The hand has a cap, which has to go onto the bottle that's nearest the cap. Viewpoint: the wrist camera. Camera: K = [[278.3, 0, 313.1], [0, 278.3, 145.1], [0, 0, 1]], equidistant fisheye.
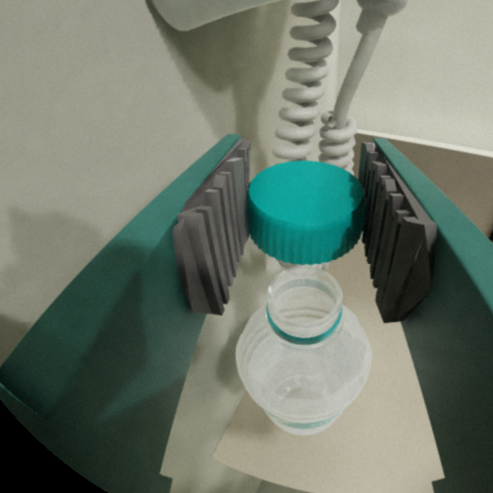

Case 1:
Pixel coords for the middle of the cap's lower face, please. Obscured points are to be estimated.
(305, 222)
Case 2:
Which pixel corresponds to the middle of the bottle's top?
(304, 293)
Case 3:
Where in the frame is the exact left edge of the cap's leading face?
(248, 220)
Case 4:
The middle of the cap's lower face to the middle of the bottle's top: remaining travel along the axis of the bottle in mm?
35.9 mm
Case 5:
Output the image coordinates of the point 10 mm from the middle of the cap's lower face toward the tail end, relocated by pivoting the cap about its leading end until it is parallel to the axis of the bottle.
(305, 194)
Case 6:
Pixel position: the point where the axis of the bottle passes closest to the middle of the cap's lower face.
(305, 224)
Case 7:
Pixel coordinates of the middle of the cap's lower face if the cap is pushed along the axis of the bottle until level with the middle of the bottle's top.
(304, 291)
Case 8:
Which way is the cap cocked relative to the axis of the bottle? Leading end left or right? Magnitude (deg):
1 degree left
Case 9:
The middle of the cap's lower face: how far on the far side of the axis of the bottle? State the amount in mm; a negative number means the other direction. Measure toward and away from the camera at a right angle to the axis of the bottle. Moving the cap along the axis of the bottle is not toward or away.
+0.6
